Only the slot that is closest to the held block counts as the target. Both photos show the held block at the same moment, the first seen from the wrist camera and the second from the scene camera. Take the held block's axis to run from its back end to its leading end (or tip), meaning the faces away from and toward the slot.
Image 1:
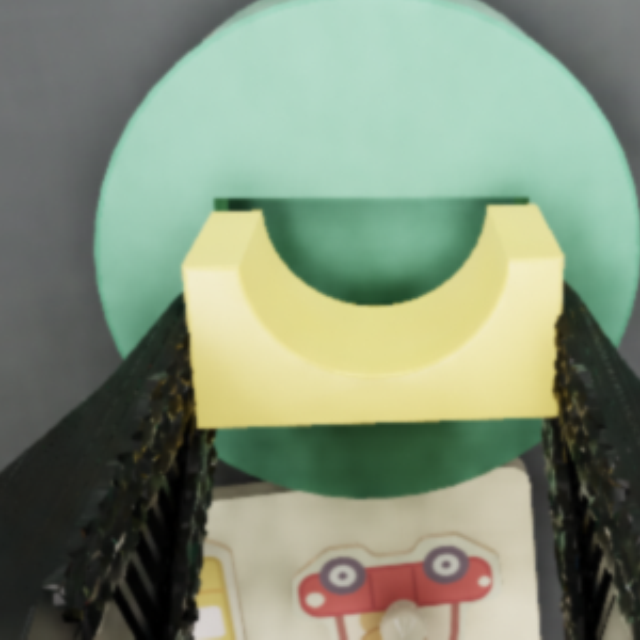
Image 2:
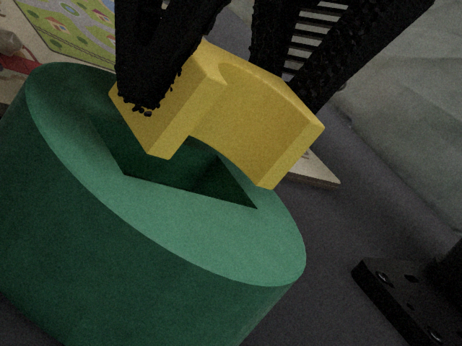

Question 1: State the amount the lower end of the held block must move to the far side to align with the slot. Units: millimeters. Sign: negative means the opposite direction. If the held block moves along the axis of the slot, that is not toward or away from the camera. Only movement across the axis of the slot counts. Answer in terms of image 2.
1.8

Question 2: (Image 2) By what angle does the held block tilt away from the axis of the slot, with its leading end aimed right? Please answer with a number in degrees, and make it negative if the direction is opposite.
-1

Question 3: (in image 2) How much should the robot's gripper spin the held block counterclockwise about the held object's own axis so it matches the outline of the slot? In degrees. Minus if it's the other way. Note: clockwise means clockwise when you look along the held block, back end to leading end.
-1

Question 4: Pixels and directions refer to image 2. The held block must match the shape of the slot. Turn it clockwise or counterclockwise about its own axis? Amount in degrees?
clockwise, 1 deg
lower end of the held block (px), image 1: (377, 278)
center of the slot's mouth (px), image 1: (373, 269)
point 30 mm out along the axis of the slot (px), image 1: (374, 338)
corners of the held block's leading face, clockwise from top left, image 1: (212, 210), (535, 202), (531, 341), (224, 350)
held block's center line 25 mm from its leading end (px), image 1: (376, 336)
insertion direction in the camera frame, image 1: [-0.06, -0.32, 0.95]
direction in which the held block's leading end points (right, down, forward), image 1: [-0.05, -0.30, 0.95]
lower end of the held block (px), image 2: (193, 145)
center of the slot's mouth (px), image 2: (176, 163)
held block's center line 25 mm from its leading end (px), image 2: (242, 85)
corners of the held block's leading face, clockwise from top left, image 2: (106, 94), (230, 139), (271, 191), (145, 154)
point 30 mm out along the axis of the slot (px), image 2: (231, 91)
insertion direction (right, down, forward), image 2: [-0.59, 0.74, 0.32]
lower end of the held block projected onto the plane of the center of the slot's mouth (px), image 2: (177, 167)
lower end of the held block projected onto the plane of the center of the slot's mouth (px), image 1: (376, 260)
